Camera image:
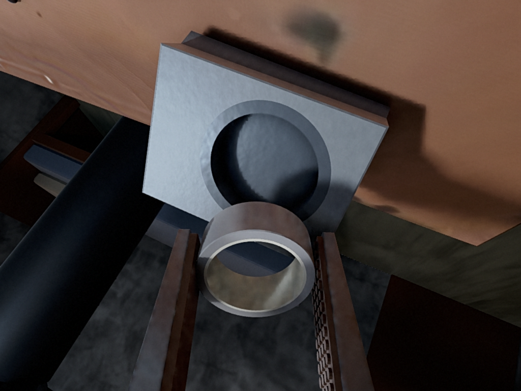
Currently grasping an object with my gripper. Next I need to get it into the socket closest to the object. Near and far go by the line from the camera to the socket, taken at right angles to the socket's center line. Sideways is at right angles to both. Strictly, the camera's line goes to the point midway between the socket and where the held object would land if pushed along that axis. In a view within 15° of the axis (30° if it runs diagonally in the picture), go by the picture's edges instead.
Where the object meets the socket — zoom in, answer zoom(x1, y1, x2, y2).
zoom(120, 70, 440, 390)
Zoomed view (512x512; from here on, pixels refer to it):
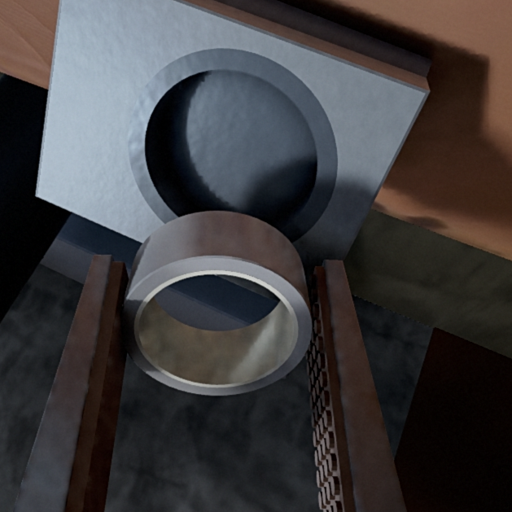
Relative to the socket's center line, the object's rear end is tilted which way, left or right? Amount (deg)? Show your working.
Leading end at (217, 282)
10 mm back along its center line: (216, 308)
If it were straight, that would be at (205, 303)
The difference has a component of 12.1 px right
At about 4.01 px/mm, that's 12.1 / 4.01 = 3.0 mm
Its rear end leans asin(3.0 / 10) = 17° that way, so its leading end points left
Answer: Right, 17°
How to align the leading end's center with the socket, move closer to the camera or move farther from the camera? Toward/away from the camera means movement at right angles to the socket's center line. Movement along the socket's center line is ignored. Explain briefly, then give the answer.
Leading end at (217, 282), socket at (226, 160)
Gap along the axis ≈ 11.1 mm
Pushed straight in, it lands at (229, 261)
Its miss has a component of 82.1 px farther from the camera
Scale that way ≈ 3.15 px/mm
Offset = 82.1 / 3.15 = 26.1 mm
Answer: Closer
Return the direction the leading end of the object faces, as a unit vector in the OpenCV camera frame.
[0.01, -0.53, 0.85]
